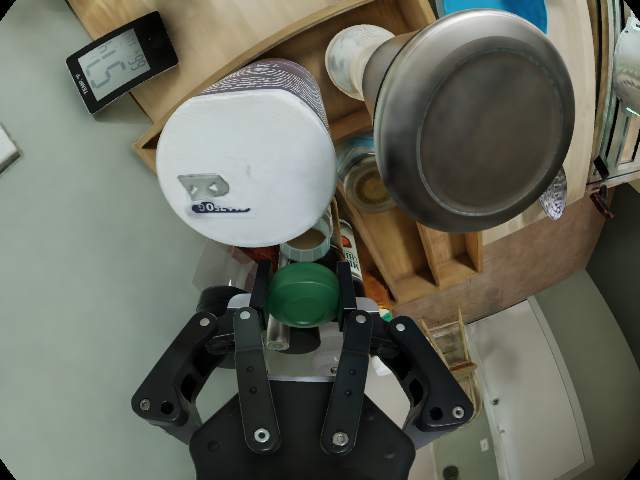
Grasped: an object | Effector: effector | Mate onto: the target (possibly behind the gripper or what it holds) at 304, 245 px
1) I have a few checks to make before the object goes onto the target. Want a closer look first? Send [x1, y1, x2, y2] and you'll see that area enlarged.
[240, 180, 390, 330]
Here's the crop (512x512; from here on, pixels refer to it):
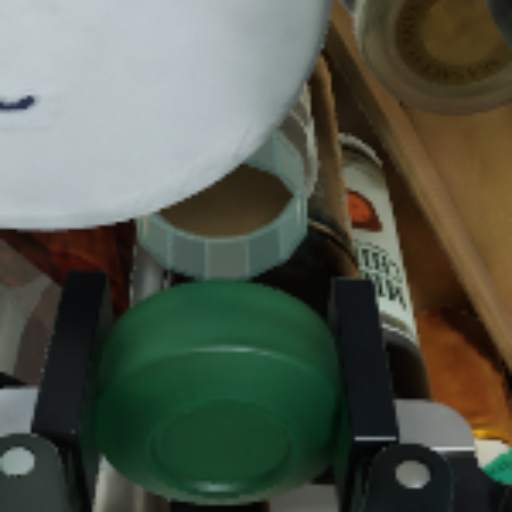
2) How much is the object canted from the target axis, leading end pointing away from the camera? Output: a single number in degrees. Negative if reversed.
5
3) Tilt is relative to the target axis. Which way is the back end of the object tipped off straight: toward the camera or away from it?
The back end is tipped toward the camera.
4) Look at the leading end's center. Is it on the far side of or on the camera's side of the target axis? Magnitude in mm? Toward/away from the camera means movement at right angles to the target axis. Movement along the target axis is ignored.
camera's side, 0.2 mm
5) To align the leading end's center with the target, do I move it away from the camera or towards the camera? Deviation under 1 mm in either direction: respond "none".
none
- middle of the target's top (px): (221, 223)
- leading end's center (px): (219, 365)
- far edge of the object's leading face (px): (221, 437)
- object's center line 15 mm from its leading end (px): (220, 434)
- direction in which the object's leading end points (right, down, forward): [-0.05, -0.61, 0.79]
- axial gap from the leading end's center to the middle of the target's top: 35.0 mm
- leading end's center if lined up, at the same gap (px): (223, 365)
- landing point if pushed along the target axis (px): (218, 222)
